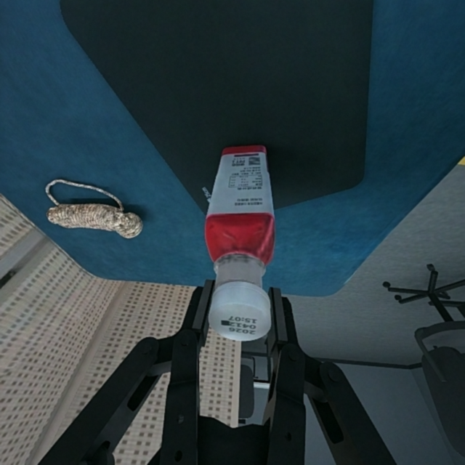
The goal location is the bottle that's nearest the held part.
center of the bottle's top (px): (238, 290)
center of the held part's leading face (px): (240, 301)
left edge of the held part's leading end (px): (212, 298)
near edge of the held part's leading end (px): (242, 281)
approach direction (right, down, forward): [0.08, -0.73, 0.67]
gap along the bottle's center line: 7 mm
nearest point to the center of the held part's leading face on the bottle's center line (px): (237, 299)
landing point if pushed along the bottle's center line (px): (241, 292)
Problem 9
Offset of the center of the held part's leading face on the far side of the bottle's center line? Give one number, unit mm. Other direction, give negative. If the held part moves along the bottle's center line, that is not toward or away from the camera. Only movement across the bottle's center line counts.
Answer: 3
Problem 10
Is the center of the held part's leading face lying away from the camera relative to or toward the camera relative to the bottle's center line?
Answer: away
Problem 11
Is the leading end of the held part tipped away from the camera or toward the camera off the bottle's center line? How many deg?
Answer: away, 15.4 deg
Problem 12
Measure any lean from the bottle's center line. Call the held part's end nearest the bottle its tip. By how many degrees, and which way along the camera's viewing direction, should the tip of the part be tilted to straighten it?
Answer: 15.4° toward the camera
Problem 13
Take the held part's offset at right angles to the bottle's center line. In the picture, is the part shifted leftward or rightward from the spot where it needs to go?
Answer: It's shifted rightward.
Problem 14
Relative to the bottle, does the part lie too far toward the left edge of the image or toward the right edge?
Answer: It lies too far toward the right edge.
